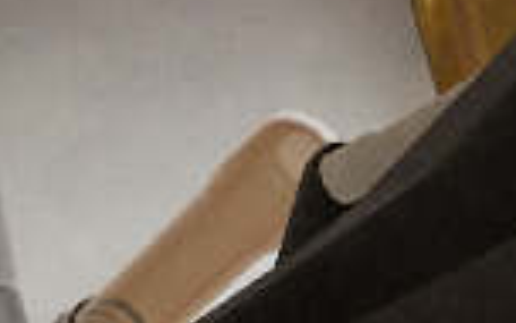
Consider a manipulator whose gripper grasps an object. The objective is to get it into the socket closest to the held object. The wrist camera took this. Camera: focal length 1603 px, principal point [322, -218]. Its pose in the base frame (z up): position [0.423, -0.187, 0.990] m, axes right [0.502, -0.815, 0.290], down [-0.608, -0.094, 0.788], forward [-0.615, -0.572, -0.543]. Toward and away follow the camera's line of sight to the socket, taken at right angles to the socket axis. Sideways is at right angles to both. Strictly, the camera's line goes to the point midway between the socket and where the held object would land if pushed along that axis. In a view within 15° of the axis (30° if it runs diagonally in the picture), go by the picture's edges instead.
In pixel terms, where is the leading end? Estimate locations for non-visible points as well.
[335, 181]
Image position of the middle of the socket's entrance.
[302, 159]
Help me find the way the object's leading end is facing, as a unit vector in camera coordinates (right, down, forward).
[-0.74, 0.54, 0.40]
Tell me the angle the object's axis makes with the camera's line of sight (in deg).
59.2°
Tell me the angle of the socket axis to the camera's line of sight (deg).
43.7°
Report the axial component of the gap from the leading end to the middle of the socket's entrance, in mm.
3 mm
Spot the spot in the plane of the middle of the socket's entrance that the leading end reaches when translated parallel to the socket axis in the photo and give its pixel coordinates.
[315, 201]
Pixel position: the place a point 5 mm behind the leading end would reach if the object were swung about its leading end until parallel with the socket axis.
[365, 150]
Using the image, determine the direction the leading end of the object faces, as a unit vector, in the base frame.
[-0.95, 0.32, 0.00]
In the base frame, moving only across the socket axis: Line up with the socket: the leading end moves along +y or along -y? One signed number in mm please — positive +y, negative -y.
0
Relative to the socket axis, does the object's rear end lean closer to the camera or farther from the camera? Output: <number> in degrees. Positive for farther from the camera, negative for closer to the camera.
14.1
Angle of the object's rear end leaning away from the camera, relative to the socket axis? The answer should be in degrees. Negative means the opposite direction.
14.1
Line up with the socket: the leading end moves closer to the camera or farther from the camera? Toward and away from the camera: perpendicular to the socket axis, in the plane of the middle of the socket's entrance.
Farther
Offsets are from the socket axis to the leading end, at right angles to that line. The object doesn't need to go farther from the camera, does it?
Yes, it does.
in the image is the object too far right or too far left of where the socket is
too far right
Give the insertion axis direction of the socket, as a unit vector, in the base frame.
[-1.00, 0.00, 0.06]
